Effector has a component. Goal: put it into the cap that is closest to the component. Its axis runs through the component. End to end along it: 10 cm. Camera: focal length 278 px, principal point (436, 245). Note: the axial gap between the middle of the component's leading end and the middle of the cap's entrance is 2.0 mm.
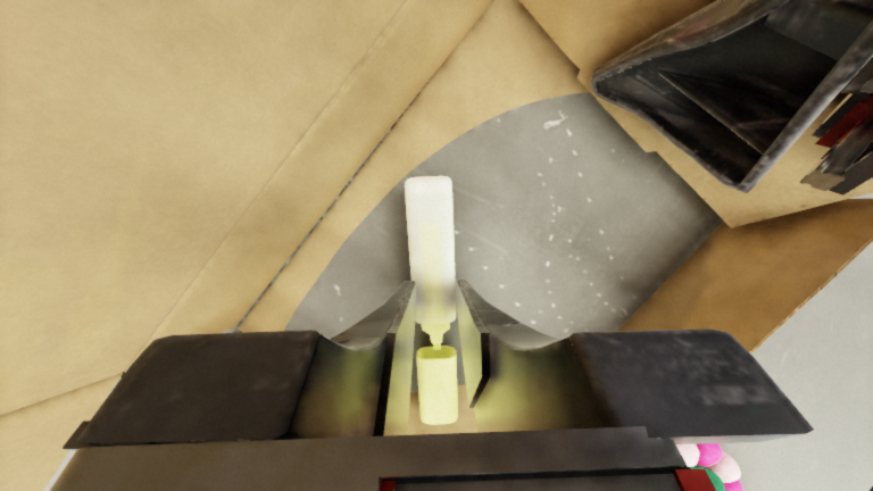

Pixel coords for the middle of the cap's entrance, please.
(436, 352)
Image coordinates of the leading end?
(437, 349)
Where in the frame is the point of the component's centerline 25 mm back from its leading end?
(435, 312)
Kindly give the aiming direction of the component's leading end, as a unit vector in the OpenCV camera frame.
[0.04, 0.94, 0.33]
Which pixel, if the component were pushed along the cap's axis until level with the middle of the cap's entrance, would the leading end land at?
(437, 352)
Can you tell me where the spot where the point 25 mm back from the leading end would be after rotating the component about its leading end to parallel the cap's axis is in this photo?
(435, 308)
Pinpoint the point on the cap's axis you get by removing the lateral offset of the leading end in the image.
(436, 349)
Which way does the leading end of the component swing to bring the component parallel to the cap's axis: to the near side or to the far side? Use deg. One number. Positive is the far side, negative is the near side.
-13
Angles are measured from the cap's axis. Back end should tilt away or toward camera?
away
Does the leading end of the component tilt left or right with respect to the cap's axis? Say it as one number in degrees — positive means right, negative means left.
0
